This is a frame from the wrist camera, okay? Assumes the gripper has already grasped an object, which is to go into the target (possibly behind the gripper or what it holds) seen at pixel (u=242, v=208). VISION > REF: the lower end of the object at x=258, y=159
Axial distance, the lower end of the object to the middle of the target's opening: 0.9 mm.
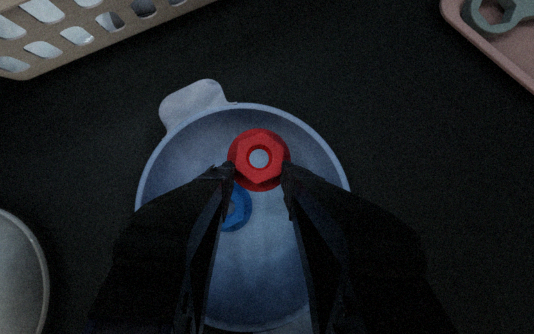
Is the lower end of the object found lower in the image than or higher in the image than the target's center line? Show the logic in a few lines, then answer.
Leading end at x=258, y=159, target at x=242, y=208
Gap along the axis ≈ 0.9 mm
Pushed straight in, it lands at x=258, y=159
Its miss has a component of 48.8 px up in the image
Scale that way ≈ 1.84 px/mm
Offset = 48.8 / 1.84 = 26.5 mm
Answer: higher
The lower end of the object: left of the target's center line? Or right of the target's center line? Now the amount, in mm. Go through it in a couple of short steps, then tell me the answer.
Leading end at x=258, y=159, target at x=242, y=208
Gap along the axis ≈ 0.9 mm
Pushed straight in, it lands at x=258, y=159
Its miss has a component of 16.6 px right
Scale that way ≈ 1.81 px/mm
Offset = 16.6 / 1.81 = 9.2 mm
Answer: 9.2 mm right
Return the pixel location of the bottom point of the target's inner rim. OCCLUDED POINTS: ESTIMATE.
x=242, y=324
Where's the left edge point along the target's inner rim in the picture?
x=139, y=208
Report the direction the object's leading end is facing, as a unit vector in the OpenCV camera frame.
[0.05, 0.21, 0.98]
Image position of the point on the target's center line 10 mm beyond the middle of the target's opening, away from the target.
x=242, y=210
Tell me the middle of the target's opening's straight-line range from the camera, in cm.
15.7 cm
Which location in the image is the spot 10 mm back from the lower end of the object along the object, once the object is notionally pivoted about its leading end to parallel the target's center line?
x=259, y=158
